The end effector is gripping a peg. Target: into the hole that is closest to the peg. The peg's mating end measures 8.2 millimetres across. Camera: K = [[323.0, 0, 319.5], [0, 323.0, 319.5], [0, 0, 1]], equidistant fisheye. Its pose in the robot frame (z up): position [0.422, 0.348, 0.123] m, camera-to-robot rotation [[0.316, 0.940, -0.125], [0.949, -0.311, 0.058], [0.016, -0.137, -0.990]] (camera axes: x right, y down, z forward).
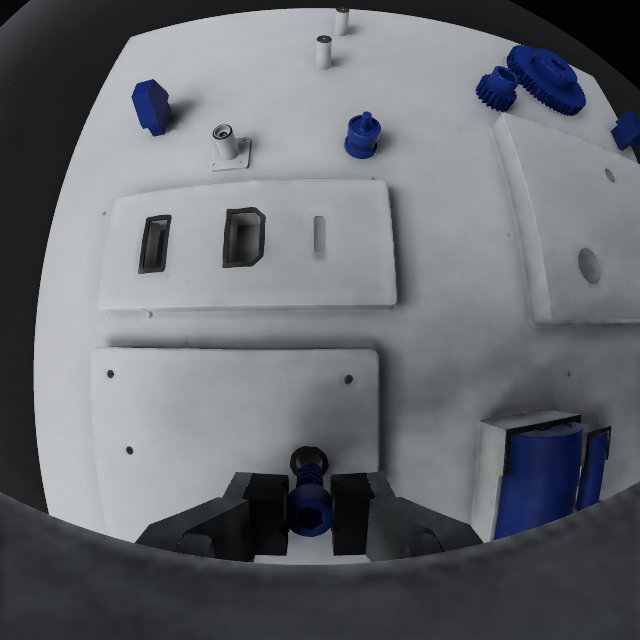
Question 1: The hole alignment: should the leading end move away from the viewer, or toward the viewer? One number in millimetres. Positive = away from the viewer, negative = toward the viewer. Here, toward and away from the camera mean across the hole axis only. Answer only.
-2.4
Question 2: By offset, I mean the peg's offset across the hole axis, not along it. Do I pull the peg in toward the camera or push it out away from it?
Pull it in toward the camera, 2.4 mm.
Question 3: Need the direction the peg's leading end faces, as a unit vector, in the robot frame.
[-0.12, 0.03, -0.99]
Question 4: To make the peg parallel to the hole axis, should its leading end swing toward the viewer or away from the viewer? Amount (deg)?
away, 7°
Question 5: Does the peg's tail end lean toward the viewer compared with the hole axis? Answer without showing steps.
no
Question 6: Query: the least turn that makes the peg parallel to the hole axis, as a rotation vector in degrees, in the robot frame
[-2, -7, 0]
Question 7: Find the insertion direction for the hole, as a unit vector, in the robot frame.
[0.00, 0.00, -1.00]
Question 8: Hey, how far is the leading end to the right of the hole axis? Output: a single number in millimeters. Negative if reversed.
0.5
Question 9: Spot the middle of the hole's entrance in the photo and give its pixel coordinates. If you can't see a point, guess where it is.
(309, 463)
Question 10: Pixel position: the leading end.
(309, 472)
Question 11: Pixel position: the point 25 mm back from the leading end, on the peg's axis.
(309, 511)
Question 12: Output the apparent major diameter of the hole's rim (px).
26 px
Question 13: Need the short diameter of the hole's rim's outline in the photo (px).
24 px
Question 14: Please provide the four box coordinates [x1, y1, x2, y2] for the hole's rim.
[295, 451, 322, 475]
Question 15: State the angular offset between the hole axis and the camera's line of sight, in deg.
18°
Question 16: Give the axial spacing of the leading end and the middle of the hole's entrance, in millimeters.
2.3 mm
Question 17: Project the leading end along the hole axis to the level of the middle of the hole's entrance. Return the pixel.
(310, 470)
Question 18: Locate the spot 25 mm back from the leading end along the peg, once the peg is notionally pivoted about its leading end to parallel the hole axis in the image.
(308, 502)
